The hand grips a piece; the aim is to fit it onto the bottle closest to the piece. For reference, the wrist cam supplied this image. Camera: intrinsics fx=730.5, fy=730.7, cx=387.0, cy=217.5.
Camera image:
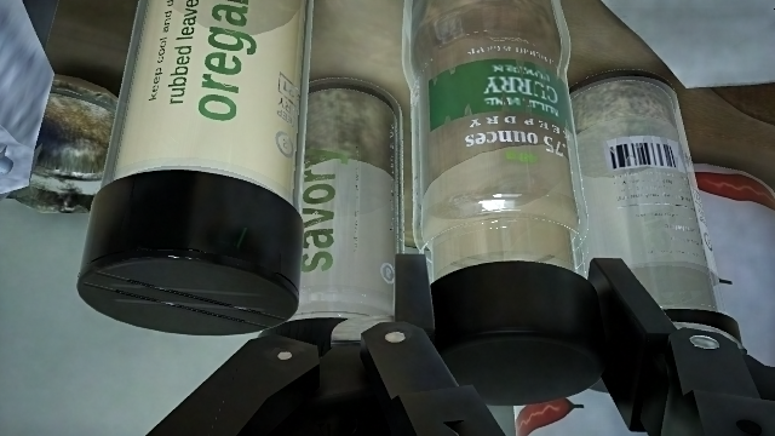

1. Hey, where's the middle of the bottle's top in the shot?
(504, 288)

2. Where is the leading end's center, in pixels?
(506, 305)

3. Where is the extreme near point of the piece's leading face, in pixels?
(502, 259)

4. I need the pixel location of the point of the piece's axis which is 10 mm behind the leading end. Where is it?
(509, 345)

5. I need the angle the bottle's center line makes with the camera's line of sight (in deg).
68

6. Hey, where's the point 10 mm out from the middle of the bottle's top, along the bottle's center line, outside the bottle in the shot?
(507, 329)

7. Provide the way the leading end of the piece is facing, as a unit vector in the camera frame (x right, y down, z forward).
[0.03, -0.82, 0.57]

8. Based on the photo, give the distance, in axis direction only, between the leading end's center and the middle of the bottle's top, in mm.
4

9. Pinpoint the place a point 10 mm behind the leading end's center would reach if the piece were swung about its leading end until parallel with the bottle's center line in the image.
(510, 348)

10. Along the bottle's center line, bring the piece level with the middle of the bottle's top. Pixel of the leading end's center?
(505, 288)

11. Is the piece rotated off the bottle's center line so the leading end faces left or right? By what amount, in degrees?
0°

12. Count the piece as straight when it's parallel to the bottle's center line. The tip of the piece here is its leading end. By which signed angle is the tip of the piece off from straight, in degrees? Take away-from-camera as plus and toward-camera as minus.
+7°

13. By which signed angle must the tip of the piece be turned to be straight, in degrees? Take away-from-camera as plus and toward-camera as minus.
-7°
